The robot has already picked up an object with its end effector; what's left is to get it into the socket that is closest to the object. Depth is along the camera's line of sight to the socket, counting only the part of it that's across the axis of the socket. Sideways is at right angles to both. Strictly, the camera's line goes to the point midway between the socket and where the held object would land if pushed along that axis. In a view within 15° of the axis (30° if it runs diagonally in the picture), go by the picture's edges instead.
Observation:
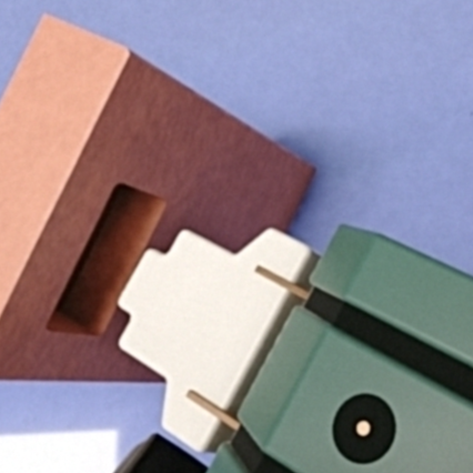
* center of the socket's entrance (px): [109, 262]
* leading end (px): [146, 280]
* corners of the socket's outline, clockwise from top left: [117, 181], [168, 200], [101, 336], [43, 330]
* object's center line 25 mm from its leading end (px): [265, 350]
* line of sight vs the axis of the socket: 52°
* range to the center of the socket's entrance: 14.1 cm
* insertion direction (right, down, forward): [-0.85, -0.38, 0.38]
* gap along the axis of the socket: 10.0 mm
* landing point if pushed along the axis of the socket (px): [101, 255]

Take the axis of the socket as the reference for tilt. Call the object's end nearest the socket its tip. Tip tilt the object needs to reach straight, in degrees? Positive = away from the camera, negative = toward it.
-5°

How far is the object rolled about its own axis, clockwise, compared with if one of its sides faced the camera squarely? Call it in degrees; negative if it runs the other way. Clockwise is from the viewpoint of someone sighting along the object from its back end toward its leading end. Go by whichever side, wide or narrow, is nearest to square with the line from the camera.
-6

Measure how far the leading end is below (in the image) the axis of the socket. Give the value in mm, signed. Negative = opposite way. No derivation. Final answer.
-0.3

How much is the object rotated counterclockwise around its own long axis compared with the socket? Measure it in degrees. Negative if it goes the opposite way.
-5

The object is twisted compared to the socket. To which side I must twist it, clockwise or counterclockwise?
Counterclockwise

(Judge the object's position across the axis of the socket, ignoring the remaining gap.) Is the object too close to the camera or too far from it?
Too close
